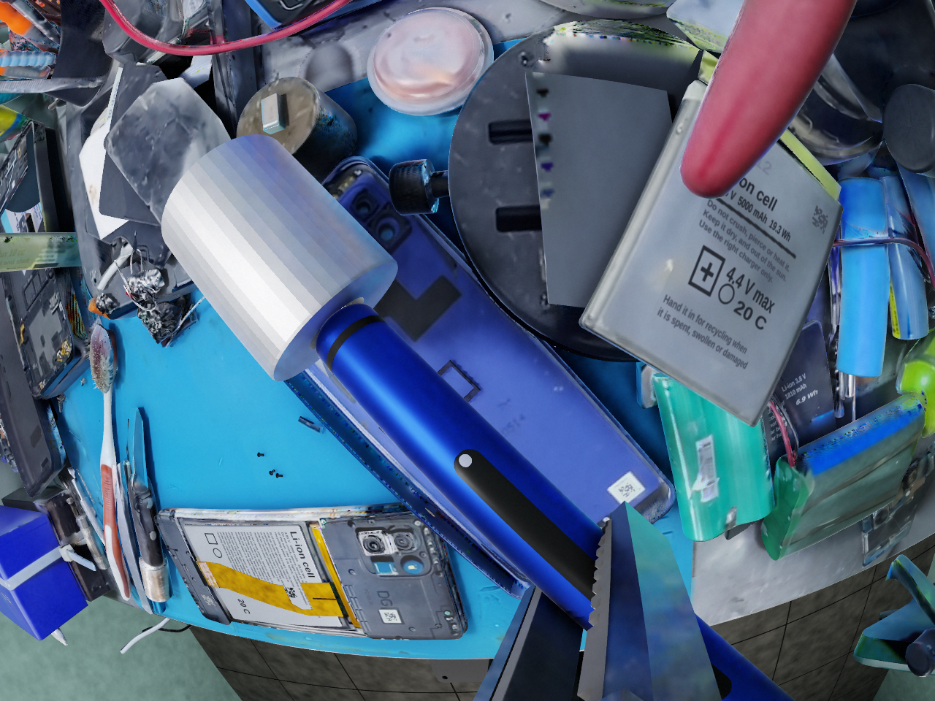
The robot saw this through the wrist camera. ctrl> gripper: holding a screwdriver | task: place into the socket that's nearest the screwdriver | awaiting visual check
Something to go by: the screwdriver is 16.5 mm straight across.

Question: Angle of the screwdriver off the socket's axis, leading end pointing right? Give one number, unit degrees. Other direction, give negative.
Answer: 0

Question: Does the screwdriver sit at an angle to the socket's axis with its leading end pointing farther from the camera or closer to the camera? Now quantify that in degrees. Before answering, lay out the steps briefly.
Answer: If it were straight, the screwdriver would be seen about 78° from end-on
It's seen about 58° from end-on
Its back end leans 78 - 58 = 20° closer to the camera, so its leading end points farther from the camera
Answer: Farther, 20°

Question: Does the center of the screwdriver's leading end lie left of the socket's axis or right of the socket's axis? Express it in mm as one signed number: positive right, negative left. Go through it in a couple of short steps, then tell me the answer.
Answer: Leading end at (341, 328), socket at (337, 323)
Gap along the axis ≈ 2.2 mm
Pushed straight in, it lands at (335, 321)
Its miss has a component of 0.1 px left
Scale that way ≈ 4.31 px/mm
Offset = 0.1 / 4.31 = 0.0 mm
Answer: 0.0

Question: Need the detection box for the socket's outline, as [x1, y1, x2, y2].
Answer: [310, 297, 364, 349]

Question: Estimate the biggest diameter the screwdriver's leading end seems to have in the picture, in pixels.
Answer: 70 px

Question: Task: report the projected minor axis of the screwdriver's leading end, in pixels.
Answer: 37 px

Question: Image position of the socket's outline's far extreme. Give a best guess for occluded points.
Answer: (342, 328)

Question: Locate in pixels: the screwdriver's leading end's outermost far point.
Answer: (353, 341)

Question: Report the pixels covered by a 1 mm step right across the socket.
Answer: 4.3

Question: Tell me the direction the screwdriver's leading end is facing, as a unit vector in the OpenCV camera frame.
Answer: [-0.70, -0.64, 0.32]
